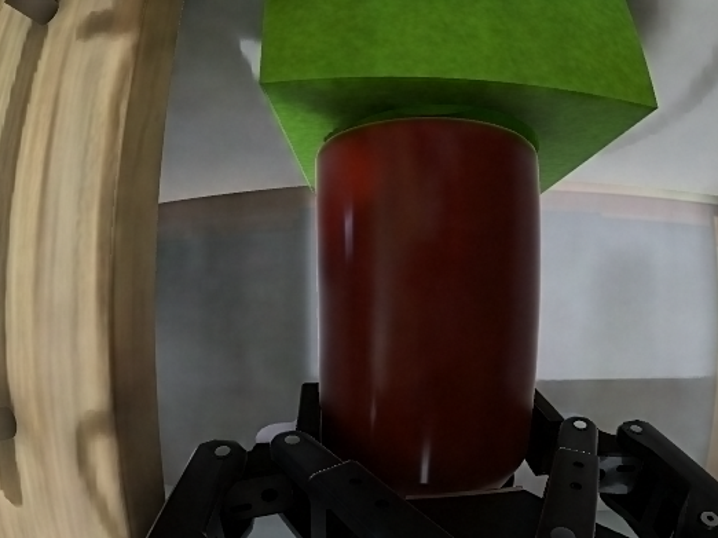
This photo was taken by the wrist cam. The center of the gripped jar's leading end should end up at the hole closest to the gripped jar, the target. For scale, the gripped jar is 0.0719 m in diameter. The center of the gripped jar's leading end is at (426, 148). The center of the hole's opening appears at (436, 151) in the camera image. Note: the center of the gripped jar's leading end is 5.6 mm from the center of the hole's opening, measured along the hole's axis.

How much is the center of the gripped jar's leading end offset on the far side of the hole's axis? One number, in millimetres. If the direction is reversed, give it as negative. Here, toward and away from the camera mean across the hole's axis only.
-17.5
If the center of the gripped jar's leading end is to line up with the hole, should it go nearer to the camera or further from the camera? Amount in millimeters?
17.5 mm further
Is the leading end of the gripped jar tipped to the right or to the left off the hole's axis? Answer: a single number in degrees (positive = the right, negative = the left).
1
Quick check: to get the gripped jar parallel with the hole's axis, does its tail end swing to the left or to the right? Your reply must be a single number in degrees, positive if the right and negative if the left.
1
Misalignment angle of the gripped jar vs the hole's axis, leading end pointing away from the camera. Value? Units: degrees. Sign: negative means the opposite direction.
-7
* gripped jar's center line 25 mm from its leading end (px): (428, 223)
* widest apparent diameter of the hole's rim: 207 px
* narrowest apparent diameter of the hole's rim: 77 px
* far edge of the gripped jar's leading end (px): (428, 170)
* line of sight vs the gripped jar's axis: 75°
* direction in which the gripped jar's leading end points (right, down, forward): [-0.01, -0.99, -0.15]
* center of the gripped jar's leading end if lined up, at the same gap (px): (436, 165)
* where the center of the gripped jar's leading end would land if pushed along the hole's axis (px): (425, 133)
